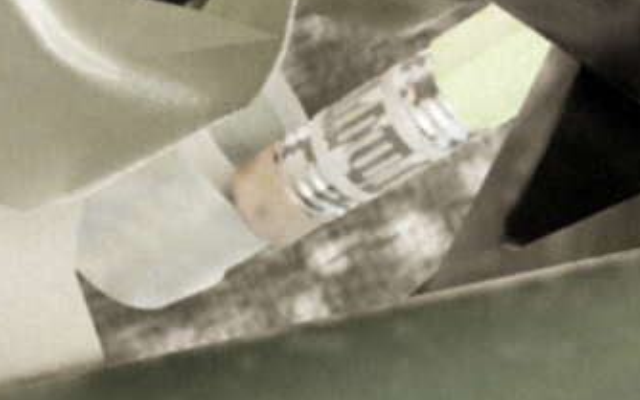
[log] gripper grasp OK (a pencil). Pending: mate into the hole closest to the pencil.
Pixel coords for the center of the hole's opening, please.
x=244, y=124

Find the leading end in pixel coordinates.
x=259, y=207

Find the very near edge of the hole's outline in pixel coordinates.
x=214, y=142

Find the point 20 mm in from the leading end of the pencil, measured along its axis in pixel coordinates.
x=470, y=80

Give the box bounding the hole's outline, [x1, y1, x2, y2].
[199, 67, 289, 182]

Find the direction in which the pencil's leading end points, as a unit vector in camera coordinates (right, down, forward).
[-0.69, 0.43, 0.58]

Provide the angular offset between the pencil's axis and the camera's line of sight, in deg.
58 degrees

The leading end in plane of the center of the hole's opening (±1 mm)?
Yes

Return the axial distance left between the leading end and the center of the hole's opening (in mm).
0.5 mm

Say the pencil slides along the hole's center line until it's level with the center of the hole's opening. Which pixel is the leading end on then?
x=255, y=210

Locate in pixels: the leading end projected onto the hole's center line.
x=249, y=121

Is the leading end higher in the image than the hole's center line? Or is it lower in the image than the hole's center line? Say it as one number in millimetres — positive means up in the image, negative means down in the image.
-5.8

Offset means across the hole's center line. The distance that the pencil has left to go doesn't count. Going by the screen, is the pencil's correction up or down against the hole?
The correction is up on the screen.

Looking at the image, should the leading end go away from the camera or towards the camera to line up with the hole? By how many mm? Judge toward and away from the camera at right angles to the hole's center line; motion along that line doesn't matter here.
Away, 5.0 mm

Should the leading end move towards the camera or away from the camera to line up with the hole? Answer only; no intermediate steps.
Away
